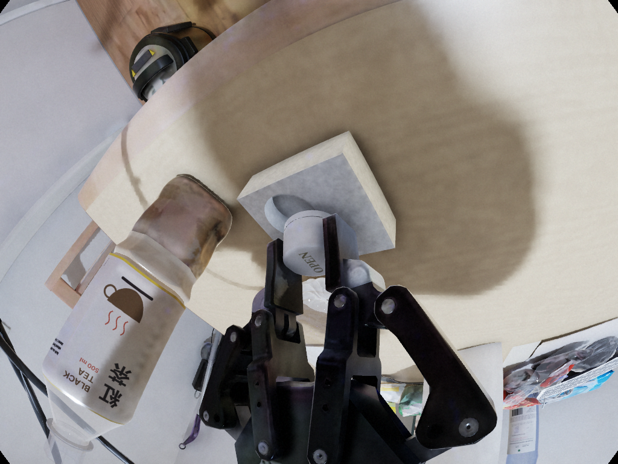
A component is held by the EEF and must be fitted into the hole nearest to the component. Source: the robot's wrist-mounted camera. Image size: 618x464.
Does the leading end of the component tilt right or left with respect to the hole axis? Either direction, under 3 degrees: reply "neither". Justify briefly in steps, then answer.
Leading end at (312, 229)
20 mm back along its center line: (312, 260)
If it were straight, that would be at (303, 257)
The difference has a component of 9.5 px right
At about 2.0 px/mm, that's 9.5 / 2.0 = 4.8 mm
Its tail end leans asin(4.8 / 20) = 14° that way, so its leading end points left
Final answer: left

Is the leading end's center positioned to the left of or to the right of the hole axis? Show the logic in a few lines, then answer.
Leading end at (312, 229), hole at (290, 216)
Gap along the axis ≈ 4.0 mm
Pushed straight in, it lands at (314, 224)
Its miss has a component of 24.8 px right
Scale that way ≈ 1.8 px/mm
Offset = 24.8 / 1.8 = 13.8 mm
Final answer: right

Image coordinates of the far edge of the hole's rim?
(285, 233)

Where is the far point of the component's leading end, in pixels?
(305, 245)

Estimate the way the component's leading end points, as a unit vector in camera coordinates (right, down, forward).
[0.03, -0.79, 0.62]

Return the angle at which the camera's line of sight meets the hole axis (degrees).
47
